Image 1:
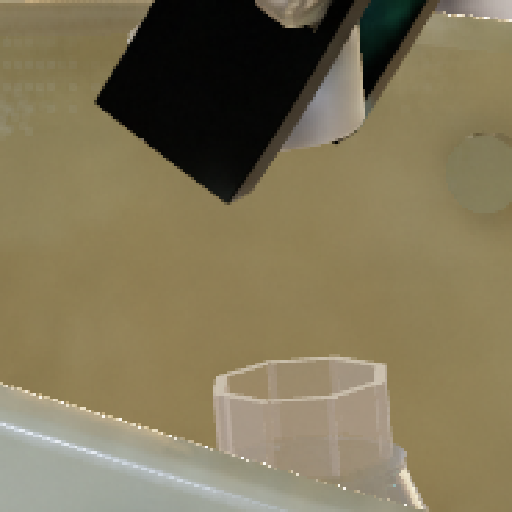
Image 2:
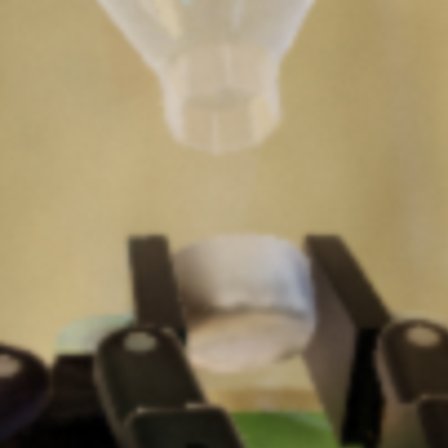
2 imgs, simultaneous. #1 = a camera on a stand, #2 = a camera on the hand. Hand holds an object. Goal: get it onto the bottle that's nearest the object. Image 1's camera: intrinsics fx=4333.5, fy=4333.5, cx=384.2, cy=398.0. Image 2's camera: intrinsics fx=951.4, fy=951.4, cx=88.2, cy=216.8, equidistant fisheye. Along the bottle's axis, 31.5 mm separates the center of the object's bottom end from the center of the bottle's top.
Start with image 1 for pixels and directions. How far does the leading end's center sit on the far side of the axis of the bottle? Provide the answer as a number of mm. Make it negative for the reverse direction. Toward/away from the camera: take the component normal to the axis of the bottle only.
1
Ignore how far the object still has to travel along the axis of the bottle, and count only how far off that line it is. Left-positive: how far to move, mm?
-4 mm
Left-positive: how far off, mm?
4 mm
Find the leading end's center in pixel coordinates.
(251, 132)
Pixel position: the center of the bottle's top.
(299, 379)
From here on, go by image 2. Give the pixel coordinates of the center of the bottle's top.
(223, 119)
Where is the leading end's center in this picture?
(233, 271)
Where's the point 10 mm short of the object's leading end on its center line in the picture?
(237, 321)
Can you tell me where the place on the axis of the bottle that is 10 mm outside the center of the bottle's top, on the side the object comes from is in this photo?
(226, 161)
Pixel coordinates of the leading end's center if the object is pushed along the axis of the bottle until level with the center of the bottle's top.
(222, 131)
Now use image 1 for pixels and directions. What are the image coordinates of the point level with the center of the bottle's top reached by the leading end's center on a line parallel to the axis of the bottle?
(271, 378)
